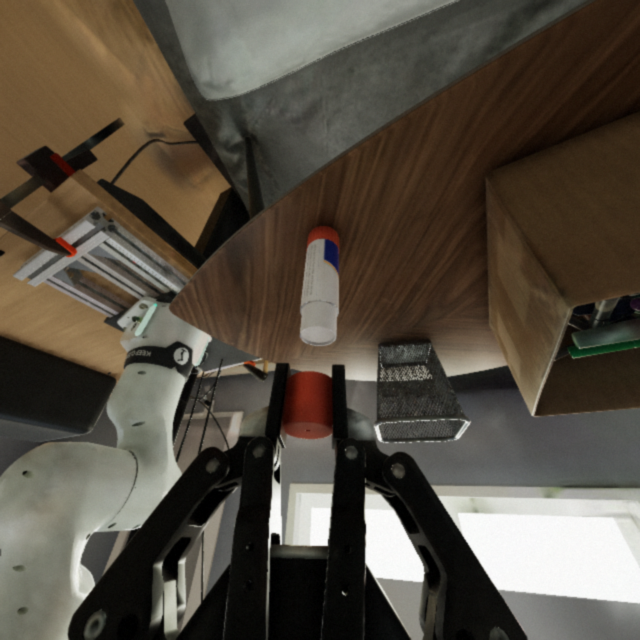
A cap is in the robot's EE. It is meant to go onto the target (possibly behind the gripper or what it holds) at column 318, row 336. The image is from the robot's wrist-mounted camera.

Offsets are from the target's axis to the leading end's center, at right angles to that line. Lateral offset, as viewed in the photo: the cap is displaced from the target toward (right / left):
Left

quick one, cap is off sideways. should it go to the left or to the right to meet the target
to the right

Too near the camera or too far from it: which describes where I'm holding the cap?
Too far from it.

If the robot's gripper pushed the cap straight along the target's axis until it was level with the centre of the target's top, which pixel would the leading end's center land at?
(314, 338)

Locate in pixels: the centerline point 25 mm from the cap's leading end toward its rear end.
(307, 428)

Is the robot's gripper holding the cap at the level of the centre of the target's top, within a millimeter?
no

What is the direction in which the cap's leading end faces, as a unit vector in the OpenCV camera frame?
[0.04, -0.73, 0.68]

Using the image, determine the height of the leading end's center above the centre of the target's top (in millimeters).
29.9 mm

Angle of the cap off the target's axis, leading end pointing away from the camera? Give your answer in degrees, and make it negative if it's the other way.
+7.2

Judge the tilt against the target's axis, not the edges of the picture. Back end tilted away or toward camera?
toward

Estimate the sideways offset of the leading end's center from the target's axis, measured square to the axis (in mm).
3.0 mm
